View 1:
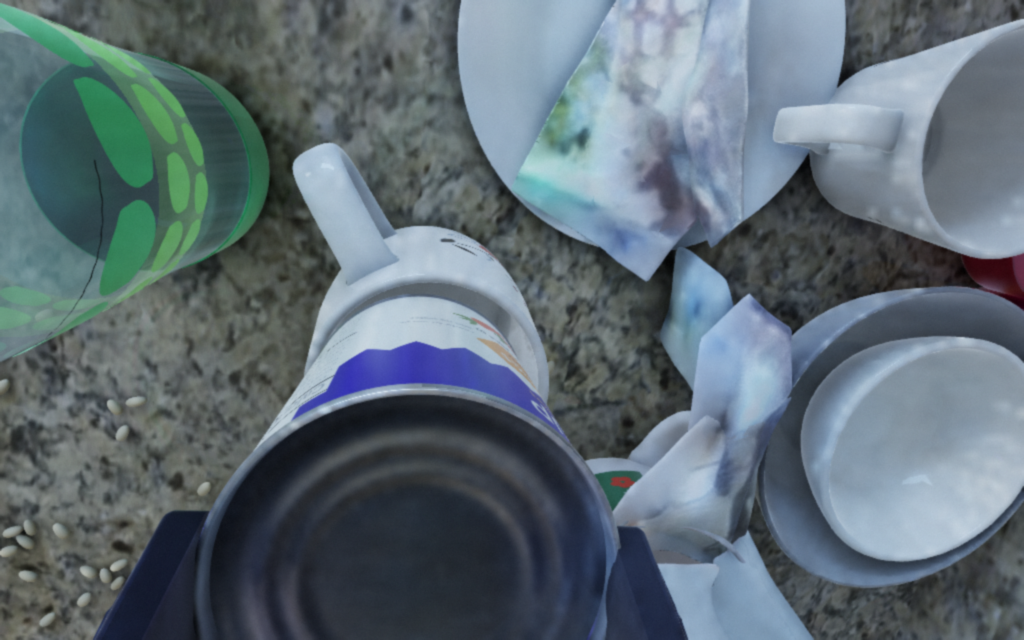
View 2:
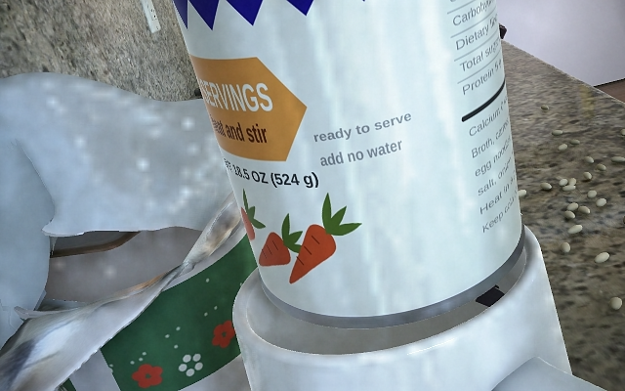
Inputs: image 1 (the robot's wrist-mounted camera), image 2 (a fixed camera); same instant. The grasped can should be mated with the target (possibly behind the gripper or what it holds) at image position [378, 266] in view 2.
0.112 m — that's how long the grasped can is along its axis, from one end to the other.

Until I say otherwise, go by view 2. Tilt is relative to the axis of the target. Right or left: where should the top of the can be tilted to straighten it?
left
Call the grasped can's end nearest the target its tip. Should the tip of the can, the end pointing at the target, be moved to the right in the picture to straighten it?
Yes
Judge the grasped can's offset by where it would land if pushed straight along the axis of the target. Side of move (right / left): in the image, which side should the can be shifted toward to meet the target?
Left
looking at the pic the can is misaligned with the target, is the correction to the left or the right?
to the left
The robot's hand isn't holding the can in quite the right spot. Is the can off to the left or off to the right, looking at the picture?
It's off to the right.
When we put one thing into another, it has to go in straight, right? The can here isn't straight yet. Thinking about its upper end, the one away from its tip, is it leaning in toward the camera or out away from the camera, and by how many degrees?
In toward the camera, 6 degrees.
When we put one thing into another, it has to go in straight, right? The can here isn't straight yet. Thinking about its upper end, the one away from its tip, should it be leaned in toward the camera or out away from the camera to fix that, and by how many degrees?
Out away from the camera, 6 degrees.
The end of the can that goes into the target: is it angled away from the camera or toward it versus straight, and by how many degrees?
Away from the camera, 6°
